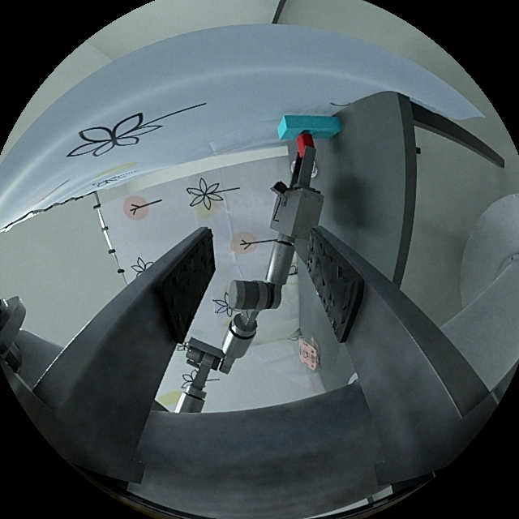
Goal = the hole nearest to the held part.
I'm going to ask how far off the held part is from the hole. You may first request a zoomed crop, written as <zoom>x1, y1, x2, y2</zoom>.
<zoom>250, 100, 350, 200</zoom>
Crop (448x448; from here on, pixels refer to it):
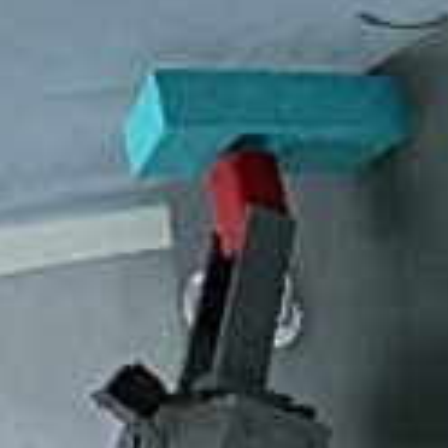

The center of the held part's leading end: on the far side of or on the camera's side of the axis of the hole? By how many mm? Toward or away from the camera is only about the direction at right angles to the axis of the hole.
Hard to tell from this view: probably between 2.0 mm to the camera's side and 20.0 mm to the far side. A closer look or another angle would help.
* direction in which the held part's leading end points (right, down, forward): [-0.17, -0.94, -0.28]
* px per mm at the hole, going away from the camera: 0.7
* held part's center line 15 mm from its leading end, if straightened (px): (246, 189)
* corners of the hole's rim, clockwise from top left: (240, 132), (298, 133), (269, 160), (216, 161)

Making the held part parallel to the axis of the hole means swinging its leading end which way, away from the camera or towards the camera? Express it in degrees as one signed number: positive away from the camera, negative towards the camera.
1
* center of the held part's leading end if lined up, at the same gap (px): (256, 151)

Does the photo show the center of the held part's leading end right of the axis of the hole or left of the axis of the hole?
left
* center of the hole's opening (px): (255, 147)

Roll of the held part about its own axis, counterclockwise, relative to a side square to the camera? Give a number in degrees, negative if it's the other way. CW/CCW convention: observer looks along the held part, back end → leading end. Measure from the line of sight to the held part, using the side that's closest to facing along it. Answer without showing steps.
-25
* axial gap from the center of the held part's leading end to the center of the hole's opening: 1.9 mm
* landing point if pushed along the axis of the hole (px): (240, 158)
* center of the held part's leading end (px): (241, 161)
